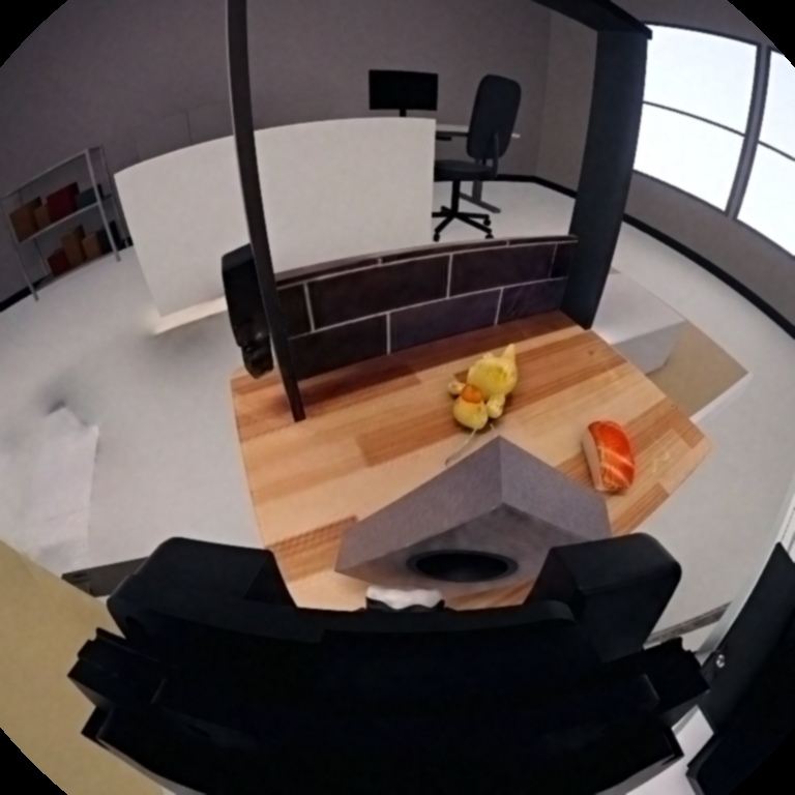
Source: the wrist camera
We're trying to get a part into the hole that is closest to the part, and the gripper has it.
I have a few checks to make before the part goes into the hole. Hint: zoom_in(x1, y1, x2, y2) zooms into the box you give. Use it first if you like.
zoom_in(260, 400, 590, 730)
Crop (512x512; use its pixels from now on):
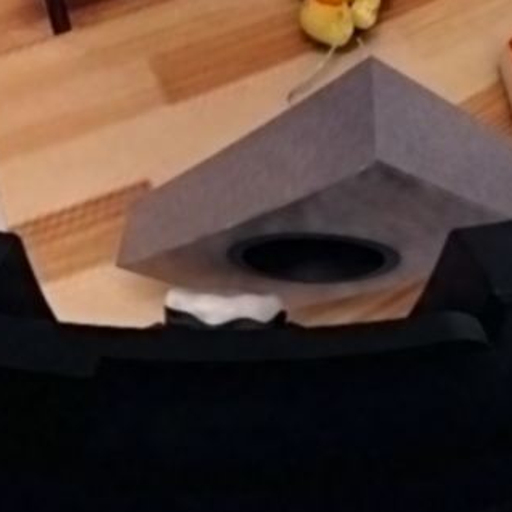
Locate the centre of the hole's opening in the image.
(313,261)
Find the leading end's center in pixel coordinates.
(225,289)
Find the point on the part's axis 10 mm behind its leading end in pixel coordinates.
(224,323)
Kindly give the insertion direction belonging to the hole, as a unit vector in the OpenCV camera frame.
[0.13, -0.71, 0.69]
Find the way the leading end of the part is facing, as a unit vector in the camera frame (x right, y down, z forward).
[0.04, -0.88, 0.47]
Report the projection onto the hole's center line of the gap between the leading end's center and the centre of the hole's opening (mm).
6.6
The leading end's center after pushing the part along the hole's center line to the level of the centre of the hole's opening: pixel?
(228,267)
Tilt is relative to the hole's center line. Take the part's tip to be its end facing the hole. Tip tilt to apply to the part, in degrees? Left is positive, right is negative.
-4°
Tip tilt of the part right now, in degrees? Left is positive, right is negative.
+4°
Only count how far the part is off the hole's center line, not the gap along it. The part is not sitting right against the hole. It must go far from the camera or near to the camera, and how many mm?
Near to the camera, by 12.2 mm.
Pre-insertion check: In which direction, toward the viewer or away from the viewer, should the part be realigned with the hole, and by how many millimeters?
Toward the viewer, 12.2 mm
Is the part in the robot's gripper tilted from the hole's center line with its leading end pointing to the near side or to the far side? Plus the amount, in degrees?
16 deg to the near side
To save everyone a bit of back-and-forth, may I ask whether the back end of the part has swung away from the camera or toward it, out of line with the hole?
Away
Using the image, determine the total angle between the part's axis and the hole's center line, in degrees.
17
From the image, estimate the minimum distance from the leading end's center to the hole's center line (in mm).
25.9
